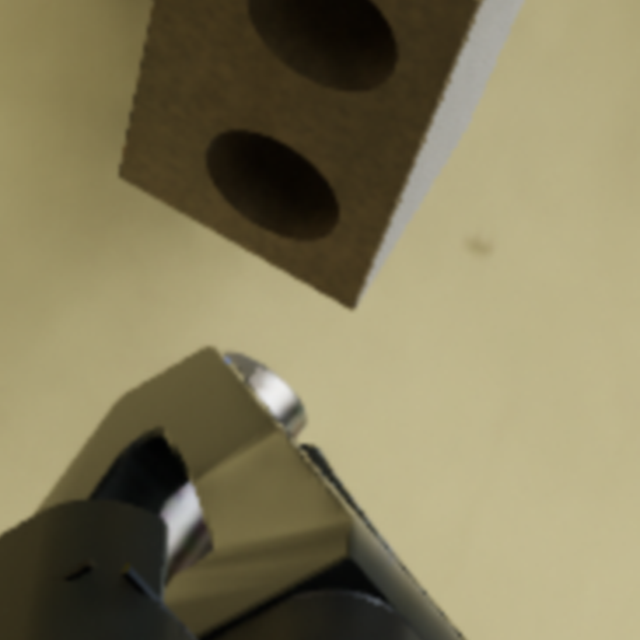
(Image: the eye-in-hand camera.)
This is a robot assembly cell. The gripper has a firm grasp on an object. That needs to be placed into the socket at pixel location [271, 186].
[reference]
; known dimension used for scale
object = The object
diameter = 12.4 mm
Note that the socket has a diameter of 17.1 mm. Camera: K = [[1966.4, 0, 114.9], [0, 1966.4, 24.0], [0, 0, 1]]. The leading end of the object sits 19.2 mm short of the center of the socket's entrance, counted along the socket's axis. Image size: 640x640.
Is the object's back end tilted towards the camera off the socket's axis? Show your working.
If it were straight, the object would be seen about 61° from end-on
It's seen about 69° from end-on
Its back end leans 69 - 61 = 8° away from the camera, so its leading end points towards the camera
Final answer: No
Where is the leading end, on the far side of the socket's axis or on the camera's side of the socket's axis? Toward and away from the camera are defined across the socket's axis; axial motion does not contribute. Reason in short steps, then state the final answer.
Leading end at [262, 387], socket at [271, 186]
Gap along the axis ≈ 19.2 mm
Pushed straight in, it lands at [341, 262]
Its miss has a component of 24.6 px away from the camera
Scale that way ≈ 4.81 px/mm
Offset = 24.6 / 4.81 = 5.1 mm
Final answer: Far side
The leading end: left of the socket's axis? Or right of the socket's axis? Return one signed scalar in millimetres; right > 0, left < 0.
11.4
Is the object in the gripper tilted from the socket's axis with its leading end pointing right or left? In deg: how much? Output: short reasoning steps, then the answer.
Leading end at [262, 387]
10 mm back along its center line: [209, 457]
If it were straight, that would be at [218, 457]
The difference has a component of 7.0 px left
At about 9.51 px/mm, that's 7.0 / 9.51 = 0.7 mm
Its back end leans asin(0.7 / 10) = 4° that way, so its leading end points right
Final answer: 4° right
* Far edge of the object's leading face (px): [251, 403]
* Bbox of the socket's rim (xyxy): [205, 130, 338, 240]
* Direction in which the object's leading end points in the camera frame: [0.60, -0.67, 0.44]
